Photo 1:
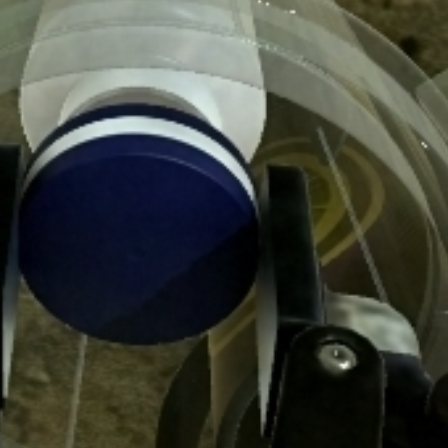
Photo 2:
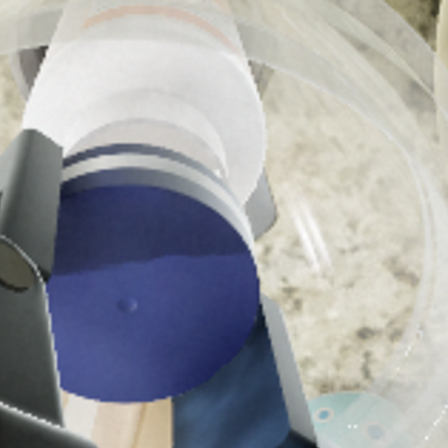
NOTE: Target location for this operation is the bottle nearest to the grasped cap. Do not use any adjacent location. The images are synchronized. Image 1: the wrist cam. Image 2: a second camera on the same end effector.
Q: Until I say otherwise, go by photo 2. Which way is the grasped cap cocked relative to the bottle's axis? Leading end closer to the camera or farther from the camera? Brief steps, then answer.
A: If it were straight, the grasped cap would be seen about 35° from end-on
It's seen about 31° from end-on
Its tail end leans 35 - 31 = 4° closer to the camera, so its leading end points farther from the camera
Answer: Farther

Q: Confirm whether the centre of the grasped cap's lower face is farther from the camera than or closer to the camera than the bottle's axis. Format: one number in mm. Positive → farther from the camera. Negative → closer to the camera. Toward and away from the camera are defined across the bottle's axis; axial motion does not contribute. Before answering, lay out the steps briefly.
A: Photo 2: leading end at (127, 258), bottle at (141, 199)
Photo 1: leading end at (138, 201), bottle at (138, 162)
Let g be the gap along the axis, d the offset away from photo 2's camera, and s the offset to the right in photo 2
s ≈ -1.7 mm
In photo 2 it looks 9.4 mm out along the axis: 0.51 g + 0.86 d + 0.01 s = 9.4
In photo 1 it looks 6.5 mm out along the axis: 0.52 g - 0.69 d + 0.51 s = 6.5
Solving: g = 16.1 mm, d = 1.4 mm
Answer: 1.4
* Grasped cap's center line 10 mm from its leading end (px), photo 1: (136, 240)
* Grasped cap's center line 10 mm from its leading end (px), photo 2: (127, 292)
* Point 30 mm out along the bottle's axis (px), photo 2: (135, 305)
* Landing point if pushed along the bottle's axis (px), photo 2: (131, 206)
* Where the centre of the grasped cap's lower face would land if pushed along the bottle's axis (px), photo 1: (141, 152)

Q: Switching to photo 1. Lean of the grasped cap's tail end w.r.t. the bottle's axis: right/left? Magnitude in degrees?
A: Right, 1 deg
